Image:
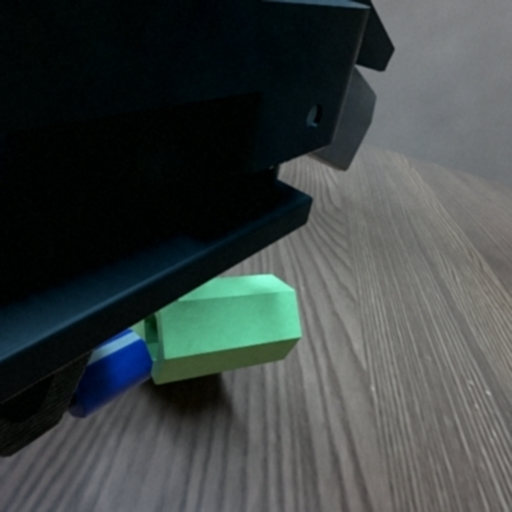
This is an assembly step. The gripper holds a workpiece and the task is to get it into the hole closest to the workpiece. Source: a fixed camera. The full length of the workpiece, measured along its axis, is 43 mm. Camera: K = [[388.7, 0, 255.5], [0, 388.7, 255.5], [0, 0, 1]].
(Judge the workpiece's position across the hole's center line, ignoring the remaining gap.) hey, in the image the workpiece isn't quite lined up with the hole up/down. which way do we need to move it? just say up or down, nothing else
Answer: up

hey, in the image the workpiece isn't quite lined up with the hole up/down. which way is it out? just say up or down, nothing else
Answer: down

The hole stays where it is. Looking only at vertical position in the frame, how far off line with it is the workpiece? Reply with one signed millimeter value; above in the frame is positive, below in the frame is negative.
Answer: -6.1 mm

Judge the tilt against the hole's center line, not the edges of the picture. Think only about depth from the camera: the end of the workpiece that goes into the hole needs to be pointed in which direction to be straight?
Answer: Toward the camera

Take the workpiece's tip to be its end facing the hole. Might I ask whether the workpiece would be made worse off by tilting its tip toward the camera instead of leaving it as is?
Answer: No

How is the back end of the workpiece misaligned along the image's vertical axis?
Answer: Tilted down

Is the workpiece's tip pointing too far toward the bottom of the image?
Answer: No

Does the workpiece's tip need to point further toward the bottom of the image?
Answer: Yes
